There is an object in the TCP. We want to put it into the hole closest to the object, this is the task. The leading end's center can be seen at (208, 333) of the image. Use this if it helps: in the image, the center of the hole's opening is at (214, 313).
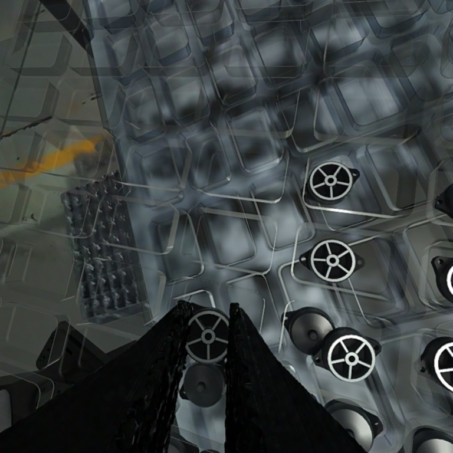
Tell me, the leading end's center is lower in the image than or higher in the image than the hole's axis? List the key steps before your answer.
Leading end at (208, 333), hole at (214, 313)
Gap along the axis ≈ 13.6 mm
Pushed straight in, it lands at (217, 325)
Its miss has a component of 11.6 px toward the bottom of the picture
Scale that way ≈ 2.41 px/mm
Offset = 11.6 / 2.41 = 4.8 mm
Final answer: lower

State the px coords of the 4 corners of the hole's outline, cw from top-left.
(176, 274), (267, 293), (256, 358), (164, 333)

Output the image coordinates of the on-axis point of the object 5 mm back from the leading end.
(208, 335)

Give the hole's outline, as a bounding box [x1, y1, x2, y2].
[164, 274, 267, 358]

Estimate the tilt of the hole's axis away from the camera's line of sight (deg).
18 degrees

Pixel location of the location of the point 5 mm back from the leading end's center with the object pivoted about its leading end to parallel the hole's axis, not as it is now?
(204, 336)
